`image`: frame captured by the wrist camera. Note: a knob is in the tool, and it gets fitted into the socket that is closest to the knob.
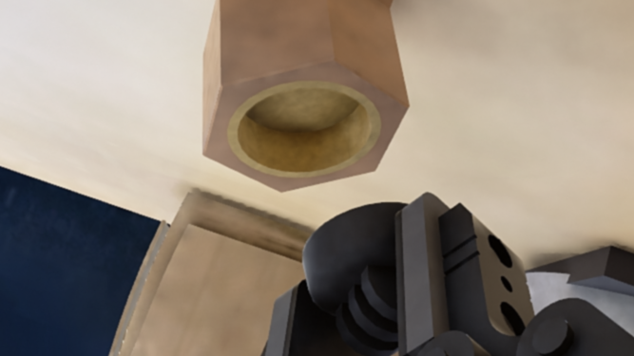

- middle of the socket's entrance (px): [305, 132]
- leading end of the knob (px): [369, 242]
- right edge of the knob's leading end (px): [435, 227]
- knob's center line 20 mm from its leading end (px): [395, 333]
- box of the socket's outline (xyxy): [237, 87, 371, 172]
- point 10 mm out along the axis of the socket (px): [308, 167]
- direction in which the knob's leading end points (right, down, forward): [-0.24, -0.73, 0.64]
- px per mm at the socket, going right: 4.4
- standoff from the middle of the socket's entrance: 35.7 mm
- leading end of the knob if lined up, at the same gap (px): [318, 269]
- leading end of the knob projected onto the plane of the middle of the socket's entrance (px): [349, 105]
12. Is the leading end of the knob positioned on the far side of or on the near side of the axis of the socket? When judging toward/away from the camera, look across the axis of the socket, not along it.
near side
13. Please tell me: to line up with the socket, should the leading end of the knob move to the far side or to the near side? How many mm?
far side, 7.9 mm
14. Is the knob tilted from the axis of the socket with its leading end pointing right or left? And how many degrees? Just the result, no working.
left, 7°
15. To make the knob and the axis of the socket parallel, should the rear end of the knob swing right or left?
left
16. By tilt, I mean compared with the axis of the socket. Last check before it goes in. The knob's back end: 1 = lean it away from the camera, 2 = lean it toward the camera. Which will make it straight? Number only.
1
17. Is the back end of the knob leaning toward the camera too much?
Yes
